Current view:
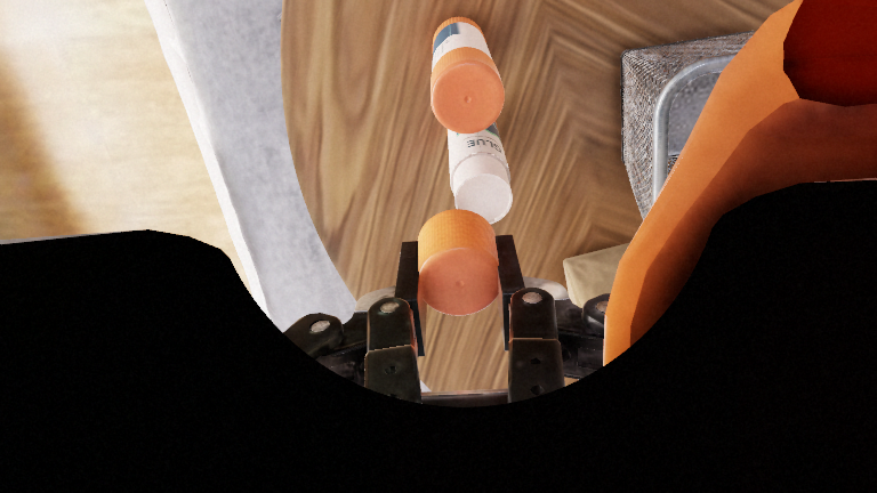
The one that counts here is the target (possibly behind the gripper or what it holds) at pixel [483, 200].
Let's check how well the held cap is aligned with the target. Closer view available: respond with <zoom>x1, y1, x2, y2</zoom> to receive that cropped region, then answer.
<zoom>370, 150, 550, 330</zoom>
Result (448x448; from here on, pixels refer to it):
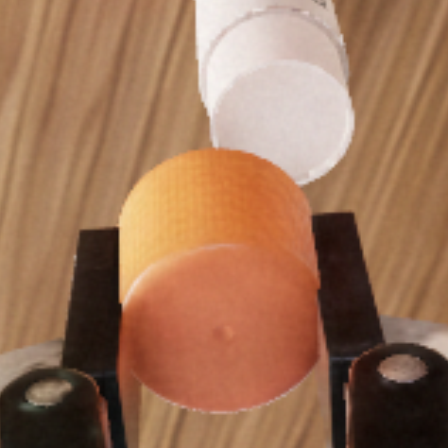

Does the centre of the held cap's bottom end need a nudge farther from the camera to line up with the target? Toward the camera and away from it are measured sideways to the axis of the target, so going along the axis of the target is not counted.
yes

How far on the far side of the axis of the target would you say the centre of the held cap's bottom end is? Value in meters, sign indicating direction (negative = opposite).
-0.003

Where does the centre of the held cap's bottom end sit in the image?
(215, 233)

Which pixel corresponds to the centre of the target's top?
(281, 125)

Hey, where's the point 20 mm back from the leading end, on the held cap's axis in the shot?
(221, 313)

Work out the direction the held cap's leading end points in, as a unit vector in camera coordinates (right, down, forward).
[-0.01, -0.52, 0.85]

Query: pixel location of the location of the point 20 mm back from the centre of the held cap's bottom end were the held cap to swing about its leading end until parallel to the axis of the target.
(220, 312)

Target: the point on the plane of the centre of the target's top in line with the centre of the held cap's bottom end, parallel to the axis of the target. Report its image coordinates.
(208, 116)

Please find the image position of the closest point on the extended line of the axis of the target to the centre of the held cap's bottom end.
(301, 243)

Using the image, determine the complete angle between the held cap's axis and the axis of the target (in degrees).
1°
